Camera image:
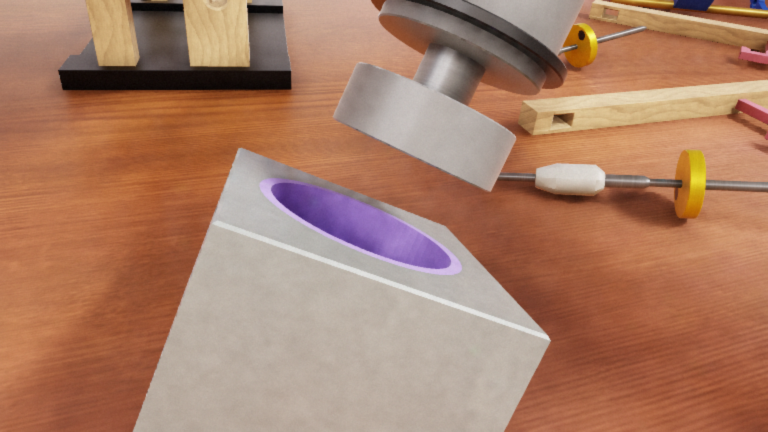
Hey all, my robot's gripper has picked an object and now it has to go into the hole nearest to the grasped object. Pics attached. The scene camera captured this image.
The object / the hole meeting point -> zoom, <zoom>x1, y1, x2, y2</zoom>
<zoom>100, 0, 500, 400</zoom>
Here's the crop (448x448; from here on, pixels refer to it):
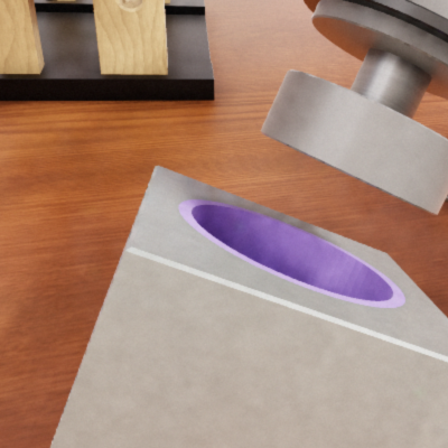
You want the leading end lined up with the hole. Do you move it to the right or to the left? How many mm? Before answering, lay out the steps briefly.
Leading end at (348, 174), hole at (294, 249)
Gap along the axis ≈ 18.1 mm
Pushed straight in, it lands at (311, 259)
Its miss has a component of 19.1 px to the right
Scale that way ≈ 5.07 px/mm
Offset = 19.1 / 5.07 = 3.8 mm
Answer: 3.8 mm left
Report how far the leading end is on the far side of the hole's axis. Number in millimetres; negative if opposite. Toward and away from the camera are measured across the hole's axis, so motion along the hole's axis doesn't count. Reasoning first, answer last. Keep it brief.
Leading end at (348, 174), hole at (294, 249)
Gap along the axis ≈ 18.1 mm
Pushed straight in, it lands at (311, 259)
Its miss has a component of 1.8 px nearer to the camera
Scale that way ≈ 1.07 px/mm
Offset = 1.8 / 1.07 = 1.7 mm
Answer: -1.7
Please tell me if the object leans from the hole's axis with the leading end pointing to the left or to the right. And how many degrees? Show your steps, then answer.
Leading end at (348, 174)
30 mm back along its center line: (417, 27)
If it were straight, that would be at (414, 23)
The difference has a component of 5.0 px to the right
At about 5.43 px/mm, that's 5.0 / 5.43 = 0.9 mm
Its back end leans asin(0.9 / 30) = 2° that way, so its leading end points to the left
Answer: 2 deg left
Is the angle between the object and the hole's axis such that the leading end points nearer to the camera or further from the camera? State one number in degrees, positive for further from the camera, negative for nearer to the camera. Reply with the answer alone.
-4
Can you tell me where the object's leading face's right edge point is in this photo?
(435, 215)
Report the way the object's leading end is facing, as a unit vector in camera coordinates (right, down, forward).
[-0.43, 0.90, 0.12]
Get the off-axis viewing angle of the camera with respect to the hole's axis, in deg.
78
